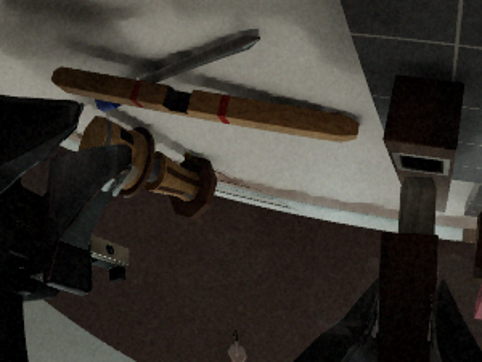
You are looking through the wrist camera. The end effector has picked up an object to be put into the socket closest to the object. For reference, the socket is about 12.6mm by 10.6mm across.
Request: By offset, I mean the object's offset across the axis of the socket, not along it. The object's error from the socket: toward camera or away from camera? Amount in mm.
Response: Away from camera, 4.7 mm.

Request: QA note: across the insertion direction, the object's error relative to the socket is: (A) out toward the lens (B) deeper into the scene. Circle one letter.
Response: B

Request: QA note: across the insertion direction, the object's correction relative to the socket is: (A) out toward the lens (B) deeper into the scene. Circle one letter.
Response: A

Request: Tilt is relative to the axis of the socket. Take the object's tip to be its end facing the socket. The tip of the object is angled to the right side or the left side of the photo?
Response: It is angled to the left side.
